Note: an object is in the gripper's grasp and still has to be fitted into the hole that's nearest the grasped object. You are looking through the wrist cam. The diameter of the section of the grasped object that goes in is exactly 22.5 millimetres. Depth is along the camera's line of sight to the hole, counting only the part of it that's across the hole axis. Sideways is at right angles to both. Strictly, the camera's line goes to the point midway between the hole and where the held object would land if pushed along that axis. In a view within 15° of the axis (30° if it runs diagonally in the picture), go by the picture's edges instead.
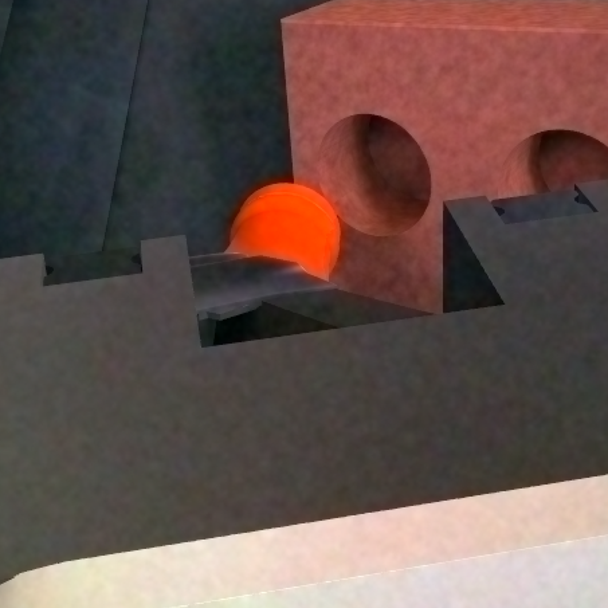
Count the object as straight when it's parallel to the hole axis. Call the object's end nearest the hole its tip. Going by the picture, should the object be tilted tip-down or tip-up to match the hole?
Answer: tip-down

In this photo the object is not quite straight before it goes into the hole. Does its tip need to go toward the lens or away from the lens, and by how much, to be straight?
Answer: Toward the lens, 14°

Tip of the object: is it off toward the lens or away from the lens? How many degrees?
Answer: Away from the lens, 14°

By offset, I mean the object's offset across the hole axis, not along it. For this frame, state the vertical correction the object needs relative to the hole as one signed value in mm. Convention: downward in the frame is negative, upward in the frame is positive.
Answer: -0.7 mm

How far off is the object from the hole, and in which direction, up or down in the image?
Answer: 0.7 mm up

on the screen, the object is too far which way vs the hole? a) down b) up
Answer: b

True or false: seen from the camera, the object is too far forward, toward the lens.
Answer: True

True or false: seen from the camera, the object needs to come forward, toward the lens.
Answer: False

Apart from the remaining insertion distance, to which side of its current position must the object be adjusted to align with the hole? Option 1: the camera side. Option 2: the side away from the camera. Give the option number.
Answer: 2
